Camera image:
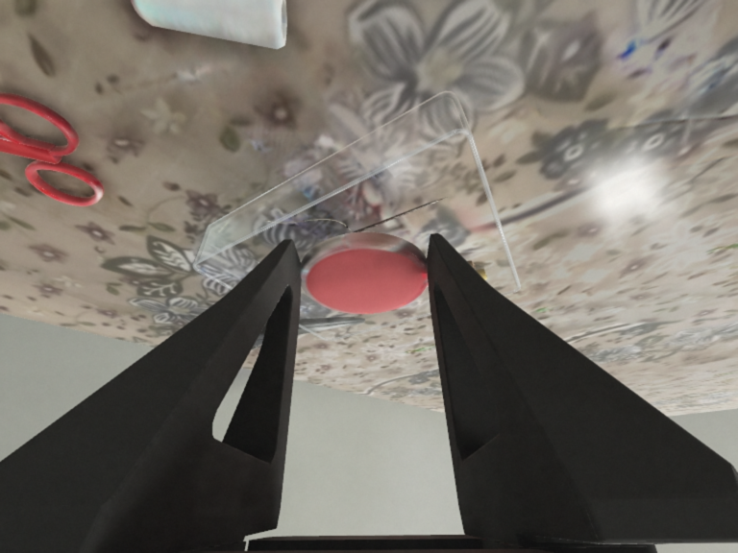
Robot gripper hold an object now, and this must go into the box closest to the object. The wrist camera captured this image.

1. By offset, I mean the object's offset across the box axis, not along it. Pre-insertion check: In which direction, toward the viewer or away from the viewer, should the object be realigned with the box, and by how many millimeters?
Away from the viewer, 7.2 mm
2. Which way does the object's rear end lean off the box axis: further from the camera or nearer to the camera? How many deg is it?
1° further
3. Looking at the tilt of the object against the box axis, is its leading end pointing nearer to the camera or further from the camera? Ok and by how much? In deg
1° nearer
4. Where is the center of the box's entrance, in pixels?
(367, 279)
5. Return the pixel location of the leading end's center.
(364, 273)
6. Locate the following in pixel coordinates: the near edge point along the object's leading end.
(363, 229)
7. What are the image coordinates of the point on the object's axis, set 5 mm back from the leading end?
(364, 284)
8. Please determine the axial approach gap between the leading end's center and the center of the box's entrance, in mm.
2.1
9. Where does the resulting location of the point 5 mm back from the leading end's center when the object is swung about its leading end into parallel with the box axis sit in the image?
(364, 284)
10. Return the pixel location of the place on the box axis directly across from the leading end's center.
(368, 283)
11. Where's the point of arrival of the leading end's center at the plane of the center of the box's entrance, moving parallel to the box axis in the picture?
(364, 268)
